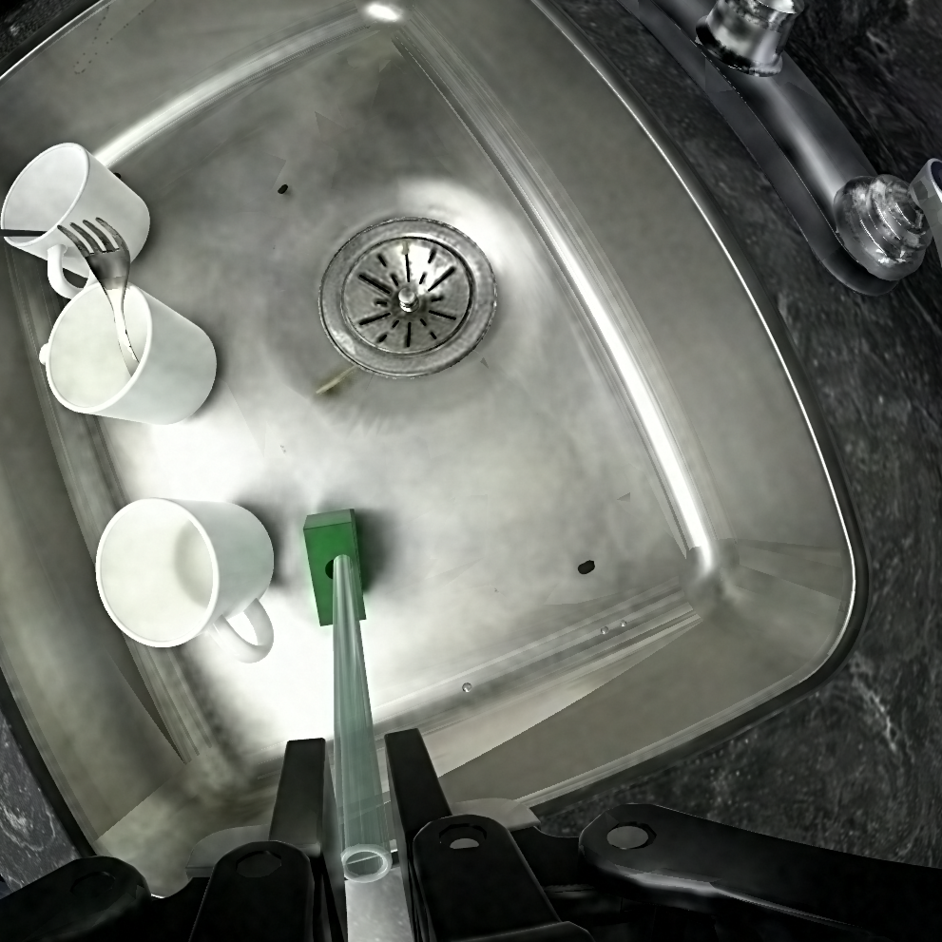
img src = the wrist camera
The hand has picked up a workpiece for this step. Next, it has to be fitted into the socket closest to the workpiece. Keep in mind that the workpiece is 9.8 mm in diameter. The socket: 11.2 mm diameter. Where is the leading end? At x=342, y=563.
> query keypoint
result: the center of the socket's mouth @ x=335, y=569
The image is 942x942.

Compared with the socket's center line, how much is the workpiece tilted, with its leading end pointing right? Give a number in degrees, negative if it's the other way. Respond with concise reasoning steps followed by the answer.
Leading end at x=342, y=563
50 mm back along its center line: x=344, y=593
If it were straight, that would be at x=344, y=593
The difference has a component of 0.1 px right
At about 2.34 px/mm, that's 0.1 / 2.34 = 0.0 mm
Its rear end leans asin(0.0 / 50) = 0° that way
Final answer: 0
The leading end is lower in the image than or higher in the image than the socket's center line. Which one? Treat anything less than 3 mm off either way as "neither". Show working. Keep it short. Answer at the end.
Leading end at x=342, y=563, socket at x=335, y=569
Gap along the axis ≈ 8.9 mm
Pushed straight in, it lands at x=342, y=559
Its miss has a component of 9.7 px up in the image
Scale that way ≈ 1.84 px/mm
Offset = 9.7 / 1.84 = 5.3 mm
Final answer: higher
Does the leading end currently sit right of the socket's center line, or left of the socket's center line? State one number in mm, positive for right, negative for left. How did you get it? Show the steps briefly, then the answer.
Leading end at x=342, y=563, socket at x=335, y=569
Gap along the axis ≈ 8.9 mm
Pushed straight in, it lands at x=342, y=559
Its miss has a component of 7.1 px right
Scale that way ≈ 1.89 px/mm
Offset = 7.1 / 1.89 = 3.8 mm
Final answer: +3.8
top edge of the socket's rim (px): x=335, y=559
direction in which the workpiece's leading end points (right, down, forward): [-0.11, -0.27, 0.96]
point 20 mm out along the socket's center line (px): x=335, y=580
